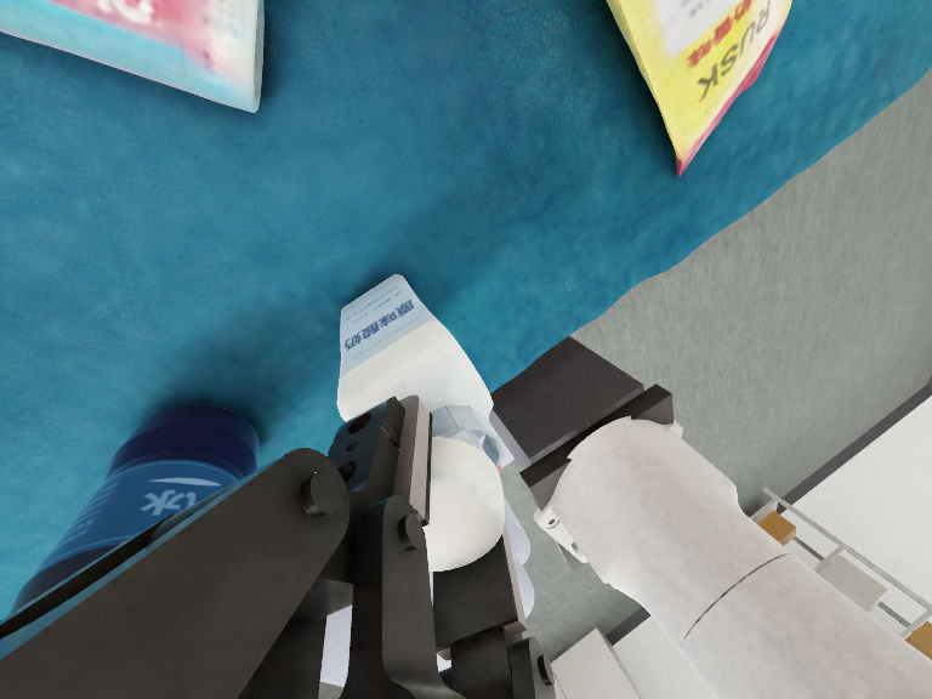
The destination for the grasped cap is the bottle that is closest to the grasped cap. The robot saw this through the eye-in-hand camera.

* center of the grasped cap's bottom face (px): [434, 483]
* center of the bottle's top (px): [456, 467]
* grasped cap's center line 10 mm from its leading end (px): [433, 513]
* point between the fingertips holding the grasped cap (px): [432, 480]
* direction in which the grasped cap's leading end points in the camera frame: [-0.04, -0.43, 0.90]
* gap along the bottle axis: 0.60 cm
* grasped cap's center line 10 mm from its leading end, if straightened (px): [445, 512]
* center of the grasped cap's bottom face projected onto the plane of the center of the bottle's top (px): [429, 468]
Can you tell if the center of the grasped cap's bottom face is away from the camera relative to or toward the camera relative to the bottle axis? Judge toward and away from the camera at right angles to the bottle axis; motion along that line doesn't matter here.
toward
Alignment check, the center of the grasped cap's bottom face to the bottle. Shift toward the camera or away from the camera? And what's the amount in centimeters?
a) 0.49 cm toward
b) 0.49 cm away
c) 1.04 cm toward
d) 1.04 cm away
b
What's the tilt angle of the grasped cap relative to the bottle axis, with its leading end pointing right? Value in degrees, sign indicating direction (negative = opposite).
18
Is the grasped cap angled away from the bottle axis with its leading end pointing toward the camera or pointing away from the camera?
away
